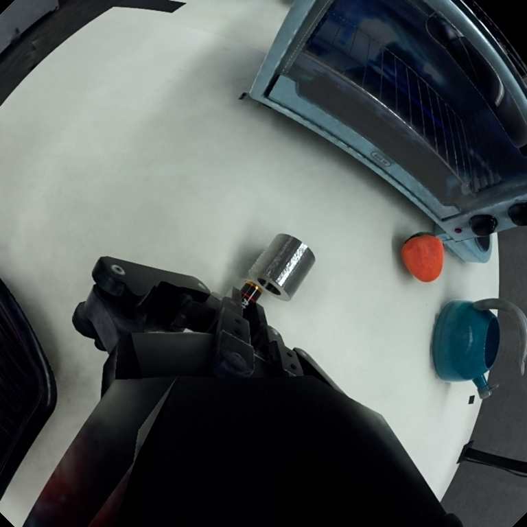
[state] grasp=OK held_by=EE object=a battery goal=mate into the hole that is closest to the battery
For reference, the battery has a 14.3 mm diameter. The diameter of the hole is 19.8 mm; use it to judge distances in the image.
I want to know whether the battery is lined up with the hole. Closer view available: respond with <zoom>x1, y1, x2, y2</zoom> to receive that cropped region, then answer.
<zoom>220, 220, 320, 320</zoom>
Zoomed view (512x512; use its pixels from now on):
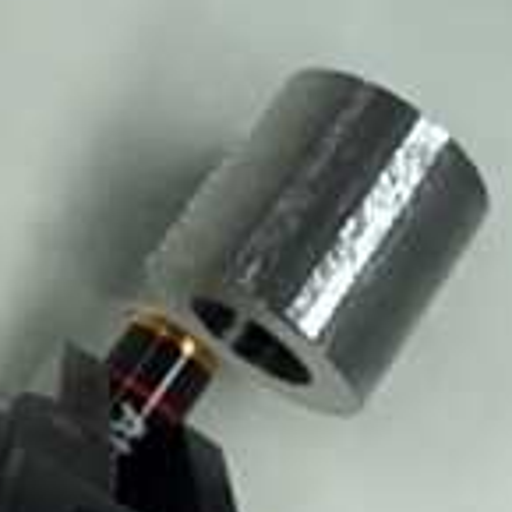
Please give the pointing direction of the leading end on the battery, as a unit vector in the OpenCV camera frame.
[0.55, -0.77, 0.32]
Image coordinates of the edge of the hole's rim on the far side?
[239, 356]
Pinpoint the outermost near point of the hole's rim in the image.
[263, 327]
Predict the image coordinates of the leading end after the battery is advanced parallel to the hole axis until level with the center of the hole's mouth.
[197, 313]
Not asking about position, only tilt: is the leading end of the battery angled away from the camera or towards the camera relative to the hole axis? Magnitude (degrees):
0 degrees
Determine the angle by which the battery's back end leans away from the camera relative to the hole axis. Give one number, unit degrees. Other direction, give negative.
0
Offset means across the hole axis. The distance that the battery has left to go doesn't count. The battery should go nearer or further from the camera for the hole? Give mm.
Nearer, 4.0 mm.
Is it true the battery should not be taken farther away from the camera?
Yes
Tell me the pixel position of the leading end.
[178, 339]
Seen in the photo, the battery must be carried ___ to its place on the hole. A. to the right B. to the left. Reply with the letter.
A
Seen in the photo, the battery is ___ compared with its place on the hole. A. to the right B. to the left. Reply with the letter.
B
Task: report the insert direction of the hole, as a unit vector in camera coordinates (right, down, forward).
[0.56, -0.76, 0.32]
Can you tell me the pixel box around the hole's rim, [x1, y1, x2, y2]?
[190, 297, 312, 386]
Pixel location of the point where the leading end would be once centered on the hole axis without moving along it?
[232, 369]
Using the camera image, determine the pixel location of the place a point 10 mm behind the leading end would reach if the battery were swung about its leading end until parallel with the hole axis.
[136, 397]
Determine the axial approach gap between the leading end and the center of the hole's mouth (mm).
4.5 mm
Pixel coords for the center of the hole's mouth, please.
[250, 342]
